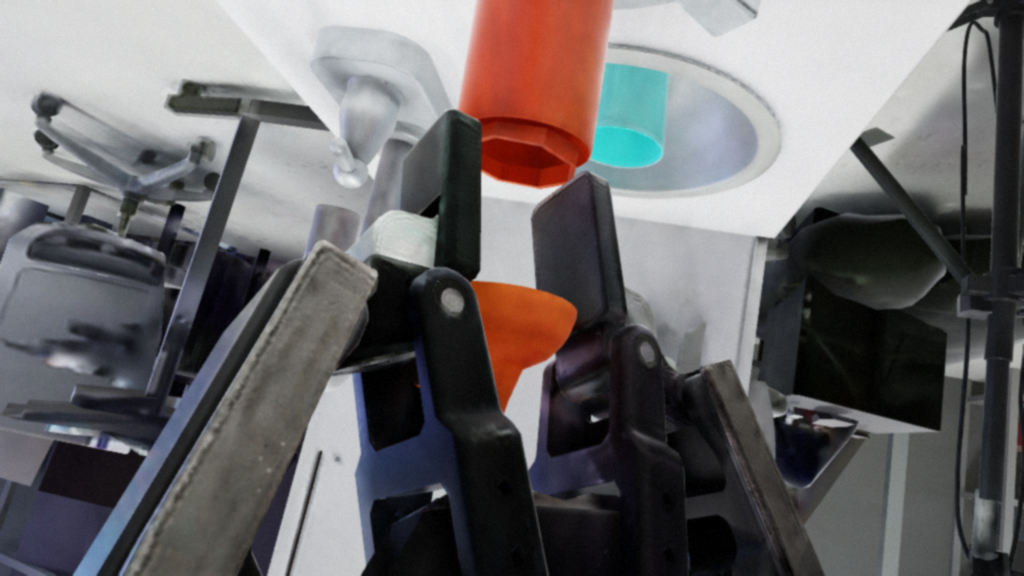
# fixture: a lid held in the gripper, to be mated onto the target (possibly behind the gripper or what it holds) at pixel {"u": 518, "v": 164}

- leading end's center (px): (494, 304)
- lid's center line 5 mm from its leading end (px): (491, 327)
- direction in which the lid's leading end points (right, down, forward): [0.11, -0.95, 0.31]
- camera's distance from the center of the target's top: 15.8 cm
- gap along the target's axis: 37 mm
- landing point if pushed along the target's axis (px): (529, 144)

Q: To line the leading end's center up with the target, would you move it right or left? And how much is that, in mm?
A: left, 1 mm

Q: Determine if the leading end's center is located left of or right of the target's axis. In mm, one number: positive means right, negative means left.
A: 1

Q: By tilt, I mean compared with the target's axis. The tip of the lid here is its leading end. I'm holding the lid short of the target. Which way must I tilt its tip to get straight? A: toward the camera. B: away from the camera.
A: A

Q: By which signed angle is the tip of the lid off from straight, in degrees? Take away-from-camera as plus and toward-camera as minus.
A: +6°

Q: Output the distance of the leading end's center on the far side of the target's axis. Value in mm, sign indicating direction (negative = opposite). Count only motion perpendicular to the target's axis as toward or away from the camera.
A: -13

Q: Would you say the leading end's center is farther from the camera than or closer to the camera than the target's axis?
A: closer

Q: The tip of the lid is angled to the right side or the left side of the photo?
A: It is angled to the left side.

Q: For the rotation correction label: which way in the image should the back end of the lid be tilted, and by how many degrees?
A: Left, 5°
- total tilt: 8°
